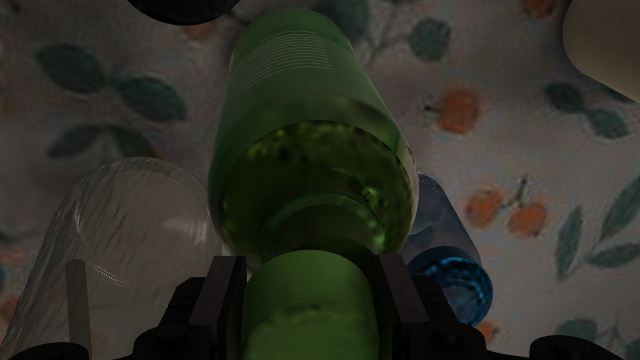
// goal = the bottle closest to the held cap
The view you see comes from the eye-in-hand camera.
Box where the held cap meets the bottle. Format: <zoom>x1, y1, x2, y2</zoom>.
<zoom>180, 70, 470, 360</zoom>
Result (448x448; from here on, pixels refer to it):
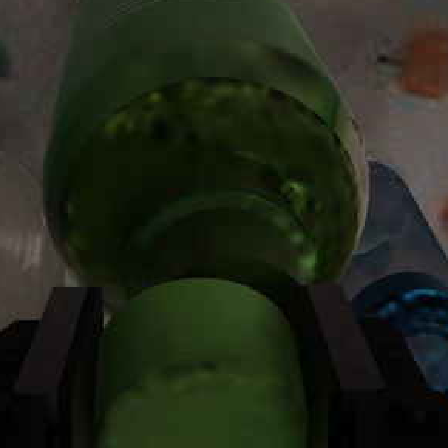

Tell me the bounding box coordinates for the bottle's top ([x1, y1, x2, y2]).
[143, 257, 316, 405]

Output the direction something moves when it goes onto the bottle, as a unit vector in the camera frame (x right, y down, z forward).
[-0.08, -0.40, 0.92]

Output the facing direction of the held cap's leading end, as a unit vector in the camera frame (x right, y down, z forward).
[-0.06, -0.50, 0.86]

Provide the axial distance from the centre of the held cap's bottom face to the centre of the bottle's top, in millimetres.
6

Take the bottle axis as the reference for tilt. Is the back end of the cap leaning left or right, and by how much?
Left, 2°

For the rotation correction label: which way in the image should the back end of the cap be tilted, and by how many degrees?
Right, 2°

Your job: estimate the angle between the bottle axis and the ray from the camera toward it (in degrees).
32

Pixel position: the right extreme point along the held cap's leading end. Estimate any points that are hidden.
[296, 346]

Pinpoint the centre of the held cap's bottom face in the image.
[196, 358]

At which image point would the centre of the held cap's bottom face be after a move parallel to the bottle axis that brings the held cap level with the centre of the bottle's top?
[194, 337]

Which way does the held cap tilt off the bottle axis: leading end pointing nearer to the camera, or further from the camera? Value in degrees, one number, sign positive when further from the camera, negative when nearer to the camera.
-7

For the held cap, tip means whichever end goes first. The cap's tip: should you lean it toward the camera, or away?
away

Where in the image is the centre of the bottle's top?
[230, 334]
